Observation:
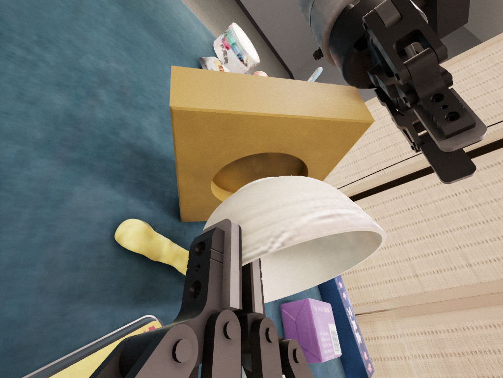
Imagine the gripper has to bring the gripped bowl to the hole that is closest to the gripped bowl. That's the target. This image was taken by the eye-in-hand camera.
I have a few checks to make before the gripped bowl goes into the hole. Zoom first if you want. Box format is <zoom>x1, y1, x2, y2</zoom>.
<zoom>100, 40, 340, 280</zoom>
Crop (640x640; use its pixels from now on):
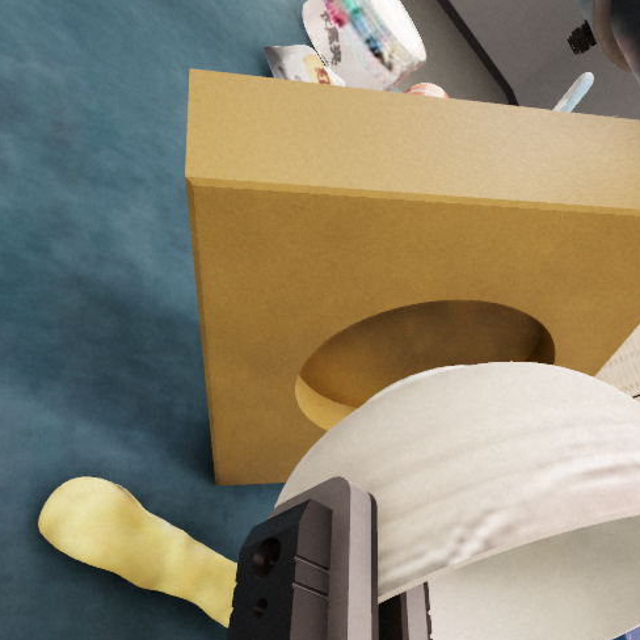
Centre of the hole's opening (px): x=426, y=383
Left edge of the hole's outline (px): x=300, y=408
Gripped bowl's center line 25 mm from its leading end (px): x=459, y=501
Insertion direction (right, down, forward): [-0.15, -0.86, 0.50]
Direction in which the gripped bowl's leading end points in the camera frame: [-0.28, -0.78, 0.57]
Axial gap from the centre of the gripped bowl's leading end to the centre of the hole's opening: 24 mm
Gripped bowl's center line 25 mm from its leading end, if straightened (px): x=446, y=508
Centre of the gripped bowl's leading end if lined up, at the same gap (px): x=439, y=448
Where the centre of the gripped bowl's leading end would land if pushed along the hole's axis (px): x=416, y=355
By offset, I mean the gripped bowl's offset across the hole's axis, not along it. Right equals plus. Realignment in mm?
1 mm
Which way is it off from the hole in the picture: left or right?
Left
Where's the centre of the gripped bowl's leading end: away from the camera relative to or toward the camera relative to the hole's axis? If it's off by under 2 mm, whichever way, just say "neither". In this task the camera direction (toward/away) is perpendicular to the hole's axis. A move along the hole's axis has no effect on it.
Toward
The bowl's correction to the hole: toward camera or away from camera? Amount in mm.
Away from camera, 18 mm.
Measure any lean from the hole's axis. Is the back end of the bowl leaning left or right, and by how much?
Right, 8.3°
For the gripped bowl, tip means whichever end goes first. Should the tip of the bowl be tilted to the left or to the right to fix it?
The tip should be tilted to the right.
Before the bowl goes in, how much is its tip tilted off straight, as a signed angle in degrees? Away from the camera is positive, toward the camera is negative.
+5.0°
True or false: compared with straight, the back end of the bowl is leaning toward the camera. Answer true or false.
true
